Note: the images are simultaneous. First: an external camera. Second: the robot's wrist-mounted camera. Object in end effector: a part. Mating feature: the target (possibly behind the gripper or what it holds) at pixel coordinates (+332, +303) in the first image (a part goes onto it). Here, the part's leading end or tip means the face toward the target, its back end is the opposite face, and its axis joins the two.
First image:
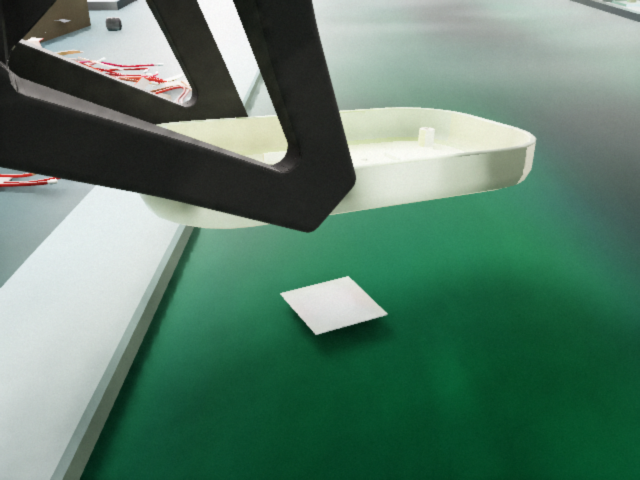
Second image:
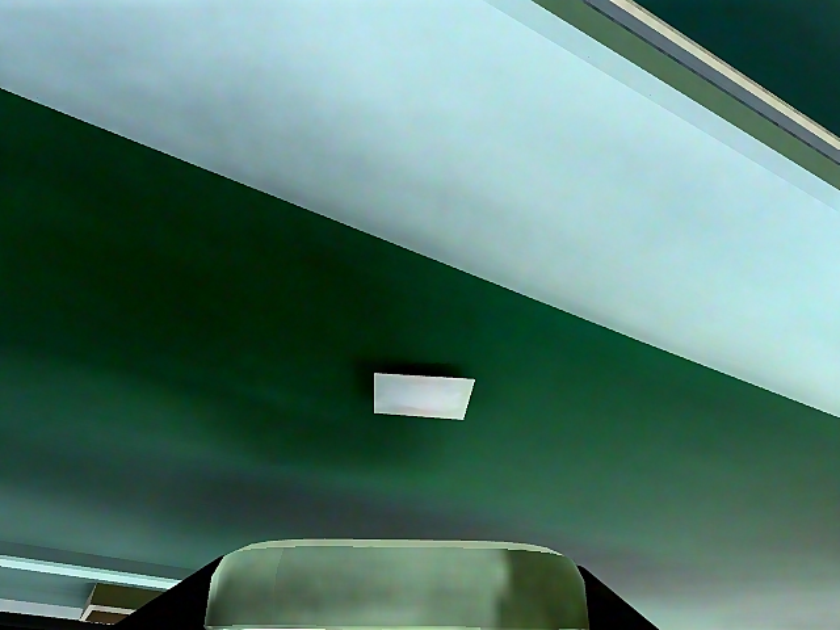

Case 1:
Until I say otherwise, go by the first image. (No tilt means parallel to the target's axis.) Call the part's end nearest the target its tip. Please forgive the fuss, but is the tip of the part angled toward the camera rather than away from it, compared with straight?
Yes
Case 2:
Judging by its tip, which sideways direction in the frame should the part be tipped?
Right
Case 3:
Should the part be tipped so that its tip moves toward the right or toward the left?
Its tip should move toward the right.
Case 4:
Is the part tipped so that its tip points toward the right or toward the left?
Its tip points toward the left.
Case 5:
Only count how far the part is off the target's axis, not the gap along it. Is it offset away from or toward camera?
Toward
